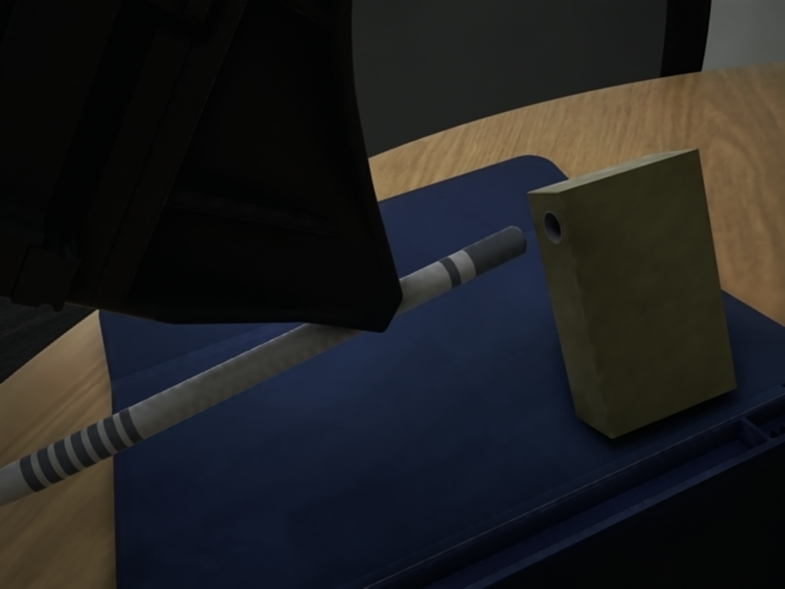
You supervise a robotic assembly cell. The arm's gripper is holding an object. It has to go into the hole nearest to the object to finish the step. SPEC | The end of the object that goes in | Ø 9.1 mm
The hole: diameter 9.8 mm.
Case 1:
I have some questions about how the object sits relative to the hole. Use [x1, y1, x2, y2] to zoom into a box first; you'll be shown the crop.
[410, 130, 600, 320]
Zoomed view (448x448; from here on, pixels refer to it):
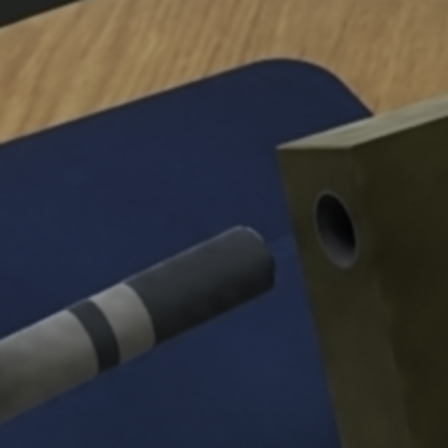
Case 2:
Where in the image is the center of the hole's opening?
(335, 230)
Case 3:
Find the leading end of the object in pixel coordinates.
(257, 257)
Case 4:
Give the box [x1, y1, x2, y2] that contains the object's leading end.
[235, 223, 279, 290]
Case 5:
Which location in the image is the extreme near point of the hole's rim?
(352, 224)
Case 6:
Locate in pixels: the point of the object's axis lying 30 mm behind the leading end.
(51, 356)
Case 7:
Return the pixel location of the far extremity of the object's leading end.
(241, 262)
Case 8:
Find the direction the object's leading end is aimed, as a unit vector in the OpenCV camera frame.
[0.88, -0.42, 0.24]
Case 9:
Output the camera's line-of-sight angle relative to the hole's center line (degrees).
63°
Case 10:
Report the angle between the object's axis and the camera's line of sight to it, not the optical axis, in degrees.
64°
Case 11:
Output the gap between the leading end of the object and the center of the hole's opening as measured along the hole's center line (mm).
14.7 mm
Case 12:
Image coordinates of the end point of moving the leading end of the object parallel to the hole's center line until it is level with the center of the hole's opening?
(359, 224)
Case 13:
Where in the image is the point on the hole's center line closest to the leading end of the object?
(235, 262)
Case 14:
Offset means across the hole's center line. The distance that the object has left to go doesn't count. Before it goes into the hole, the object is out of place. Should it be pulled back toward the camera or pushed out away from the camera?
Pushed out
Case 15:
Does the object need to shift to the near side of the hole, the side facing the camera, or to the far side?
far
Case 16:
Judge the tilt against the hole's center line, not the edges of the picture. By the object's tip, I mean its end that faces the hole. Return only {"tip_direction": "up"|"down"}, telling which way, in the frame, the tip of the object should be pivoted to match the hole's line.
{"tip_direction": "down"}
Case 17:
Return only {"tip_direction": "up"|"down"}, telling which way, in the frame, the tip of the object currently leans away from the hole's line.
{"tip_direction": "up"}
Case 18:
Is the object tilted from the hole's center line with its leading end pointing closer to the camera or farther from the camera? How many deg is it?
Farther, 3°
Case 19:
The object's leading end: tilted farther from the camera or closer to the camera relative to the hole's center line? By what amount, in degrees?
Farther, 3°
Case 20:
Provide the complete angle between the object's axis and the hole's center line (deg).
8°
